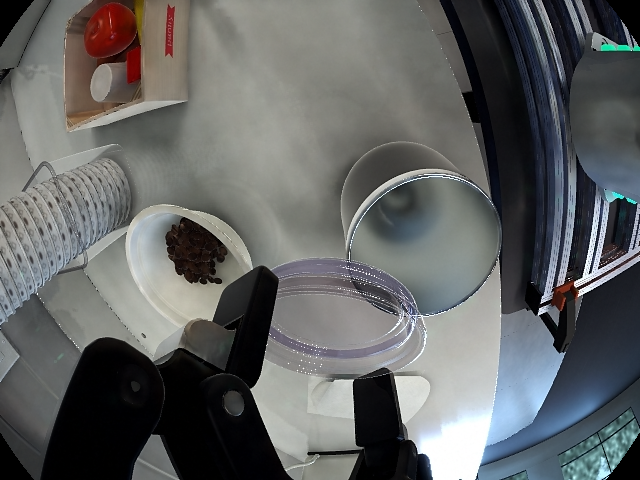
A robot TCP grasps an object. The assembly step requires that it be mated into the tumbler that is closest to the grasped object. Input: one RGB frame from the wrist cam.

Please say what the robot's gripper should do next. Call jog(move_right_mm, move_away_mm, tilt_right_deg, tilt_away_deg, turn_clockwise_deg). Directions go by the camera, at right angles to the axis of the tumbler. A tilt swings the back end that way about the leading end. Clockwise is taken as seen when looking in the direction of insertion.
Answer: jog(47.2, -8.6, 4, -12, 0)

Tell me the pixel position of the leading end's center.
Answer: (332, 312)

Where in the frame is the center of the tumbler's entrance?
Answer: (429, 256)

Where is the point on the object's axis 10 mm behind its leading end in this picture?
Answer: (329, 332)

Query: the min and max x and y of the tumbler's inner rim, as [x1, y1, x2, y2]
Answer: [350, 177, 498, 315]

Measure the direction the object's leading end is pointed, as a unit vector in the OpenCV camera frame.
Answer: [0.13, -0.65, 0.75]

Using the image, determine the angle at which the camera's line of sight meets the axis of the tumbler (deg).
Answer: 35

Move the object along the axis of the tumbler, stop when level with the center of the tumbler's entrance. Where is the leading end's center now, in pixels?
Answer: (335, 287)
